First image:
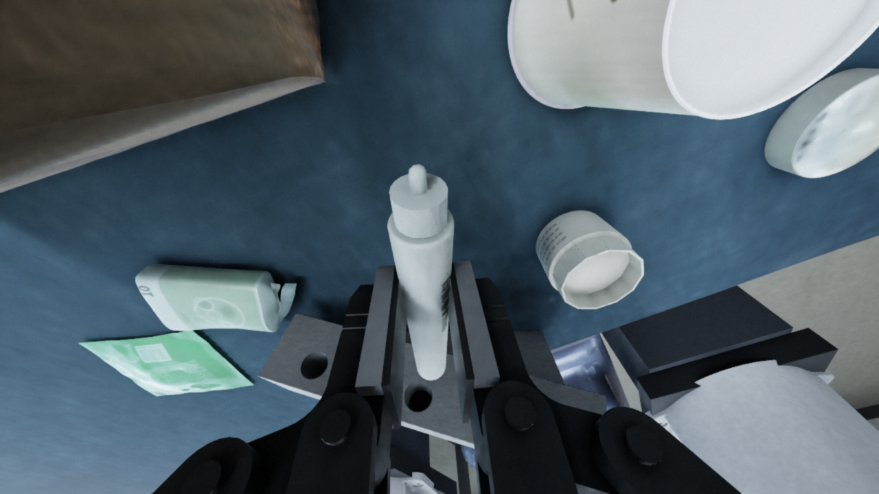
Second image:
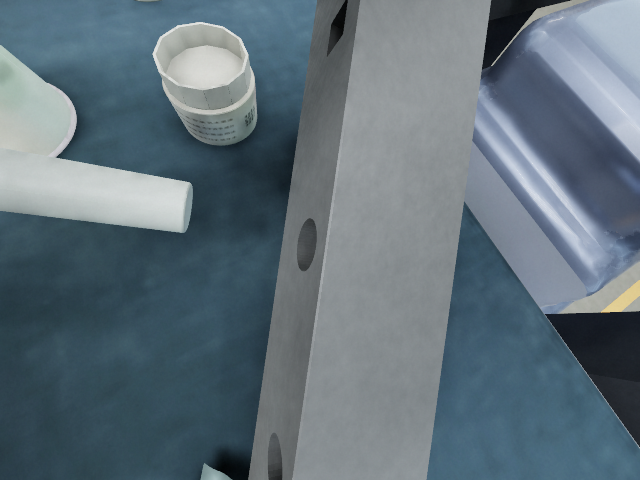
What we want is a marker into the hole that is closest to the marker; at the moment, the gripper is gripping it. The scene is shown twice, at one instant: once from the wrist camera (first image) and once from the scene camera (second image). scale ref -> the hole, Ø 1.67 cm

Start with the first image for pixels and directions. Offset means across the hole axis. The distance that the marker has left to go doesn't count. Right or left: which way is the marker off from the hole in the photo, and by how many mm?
Right, 8 mm
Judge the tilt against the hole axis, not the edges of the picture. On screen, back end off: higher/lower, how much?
Higher, 2.7°
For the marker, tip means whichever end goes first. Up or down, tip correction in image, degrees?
Up 2.7°
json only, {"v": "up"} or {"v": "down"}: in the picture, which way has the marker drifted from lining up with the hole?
{"v": "up"}
